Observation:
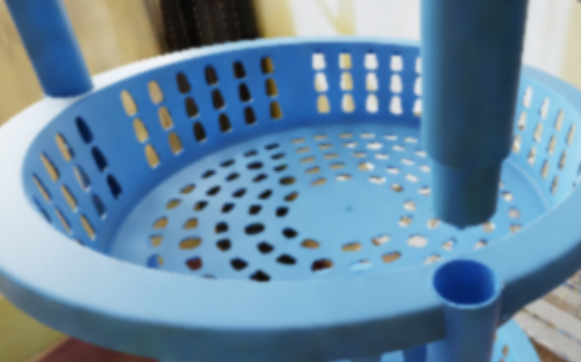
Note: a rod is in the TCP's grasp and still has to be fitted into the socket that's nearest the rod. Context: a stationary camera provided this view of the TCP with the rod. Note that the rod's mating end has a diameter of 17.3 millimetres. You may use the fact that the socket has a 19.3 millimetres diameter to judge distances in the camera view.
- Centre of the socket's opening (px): (465, 281)
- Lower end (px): (463, 206)
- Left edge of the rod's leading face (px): (430, 204)
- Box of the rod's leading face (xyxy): [430, 187, 496, 228]
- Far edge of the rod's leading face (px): (465, 187)
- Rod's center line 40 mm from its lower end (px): (471, 55)
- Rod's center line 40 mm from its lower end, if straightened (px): (474, 51)
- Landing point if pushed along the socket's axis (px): (457, 293)
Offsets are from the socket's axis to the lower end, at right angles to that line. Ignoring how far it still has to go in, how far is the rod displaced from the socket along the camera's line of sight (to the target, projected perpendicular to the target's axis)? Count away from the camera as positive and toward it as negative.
-5.4 mm
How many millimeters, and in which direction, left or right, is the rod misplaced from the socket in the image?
2.1 mm, left
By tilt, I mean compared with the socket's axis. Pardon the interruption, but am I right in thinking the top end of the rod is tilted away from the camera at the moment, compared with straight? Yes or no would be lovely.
No
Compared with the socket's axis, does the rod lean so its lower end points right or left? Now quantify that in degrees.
Right, 0.9°
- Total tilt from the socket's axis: 3.4°
